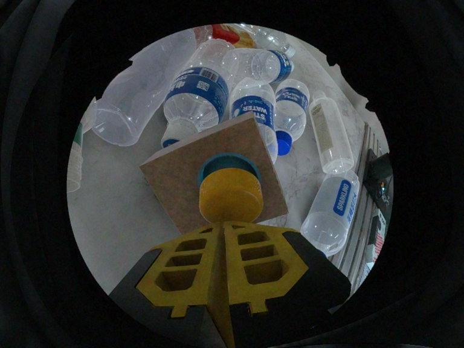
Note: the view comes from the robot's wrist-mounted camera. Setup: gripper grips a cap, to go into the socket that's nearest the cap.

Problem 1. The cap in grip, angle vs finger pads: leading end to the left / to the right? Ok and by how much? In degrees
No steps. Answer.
Right, 3°
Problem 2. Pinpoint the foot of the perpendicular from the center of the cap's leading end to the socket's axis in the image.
[226, 195]
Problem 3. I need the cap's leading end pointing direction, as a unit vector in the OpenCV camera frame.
[-0.05, -0.63, 0.78]
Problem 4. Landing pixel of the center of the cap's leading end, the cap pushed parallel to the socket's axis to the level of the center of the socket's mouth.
[232, 180]
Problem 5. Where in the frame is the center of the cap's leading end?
[230, 192]
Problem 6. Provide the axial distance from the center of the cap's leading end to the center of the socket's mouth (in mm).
14 mm
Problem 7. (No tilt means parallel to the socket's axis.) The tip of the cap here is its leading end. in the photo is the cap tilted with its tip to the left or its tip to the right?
left
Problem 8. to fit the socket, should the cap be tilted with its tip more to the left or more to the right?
right
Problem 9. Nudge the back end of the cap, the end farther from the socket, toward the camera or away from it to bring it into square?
Toward the camera
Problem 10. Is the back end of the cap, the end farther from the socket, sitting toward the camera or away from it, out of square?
Away from it
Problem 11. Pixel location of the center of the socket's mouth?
[229, 183]
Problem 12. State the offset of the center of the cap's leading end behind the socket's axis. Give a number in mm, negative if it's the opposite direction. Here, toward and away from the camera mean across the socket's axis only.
-2
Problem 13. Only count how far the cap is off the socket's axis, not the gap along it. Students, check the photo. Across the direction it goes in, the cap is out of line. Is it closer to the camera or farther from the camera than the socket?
Closer
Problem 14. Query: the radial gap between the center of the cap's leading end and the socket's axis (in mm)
3 mm
